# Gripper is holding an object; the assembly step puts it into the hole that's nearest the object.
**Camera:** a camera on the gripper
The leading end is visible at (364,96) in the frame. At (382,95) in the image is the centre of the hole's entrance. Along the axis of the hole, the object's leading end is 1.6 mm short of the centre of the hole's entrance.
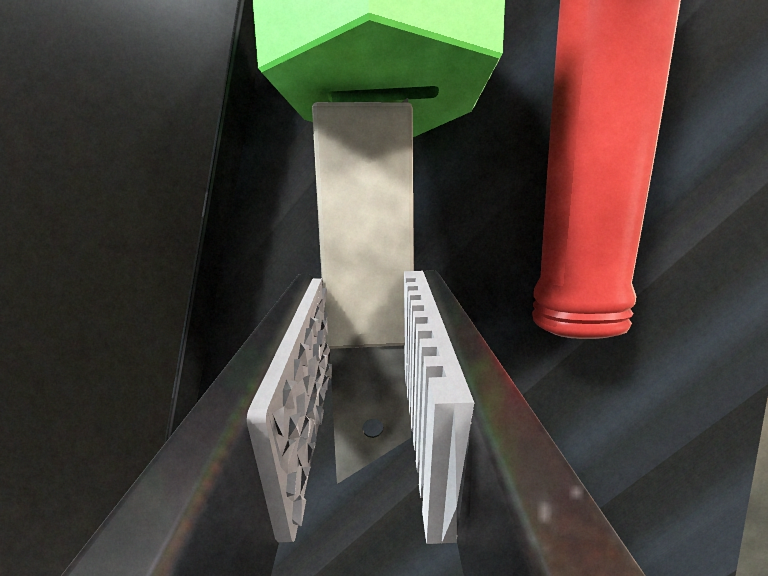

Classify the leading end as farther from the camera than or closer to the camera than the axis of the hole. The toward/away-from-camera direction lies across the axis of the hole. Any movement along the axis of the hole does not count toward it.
closer

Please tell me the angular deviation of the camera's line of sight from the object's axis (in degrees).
68°

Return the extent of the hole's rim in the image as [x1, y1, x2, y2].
[324, 85, 440, 103]

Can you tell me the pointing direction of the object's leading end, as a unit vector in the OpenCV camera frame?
[0.00, -0.99, -0.17]

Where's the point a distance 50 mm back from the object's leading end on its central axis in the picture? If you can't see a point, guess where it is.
(366,340)

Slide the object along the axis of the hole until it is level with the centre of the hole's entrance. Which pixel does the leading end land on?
(364,88)

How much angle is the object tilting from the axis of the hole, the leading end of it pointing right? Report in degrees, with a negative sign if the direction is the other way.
1

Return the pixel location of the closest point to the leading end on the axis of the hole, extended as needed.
(382,103)

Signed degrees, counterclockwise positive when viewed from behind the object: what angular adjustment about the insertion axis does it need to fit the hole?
+8

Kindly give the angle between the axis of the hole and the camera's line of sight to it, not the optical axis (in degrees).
68°

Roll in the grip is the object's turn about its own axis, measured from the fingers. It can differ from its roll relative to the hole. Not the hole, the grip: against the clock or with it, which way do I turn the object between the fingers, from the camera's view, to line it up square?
against

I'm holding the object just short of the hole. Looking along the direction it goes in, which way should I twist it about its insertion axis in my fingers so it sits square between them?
Counterclockwise

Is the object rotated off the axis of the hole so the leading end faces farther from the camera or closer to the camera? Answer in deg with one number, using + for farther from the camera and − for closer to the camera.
0

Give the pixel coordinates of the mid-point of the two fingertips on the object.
(369,321)

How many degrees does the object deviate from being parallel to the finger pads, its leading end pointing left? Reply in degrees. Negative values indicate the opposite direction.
-1
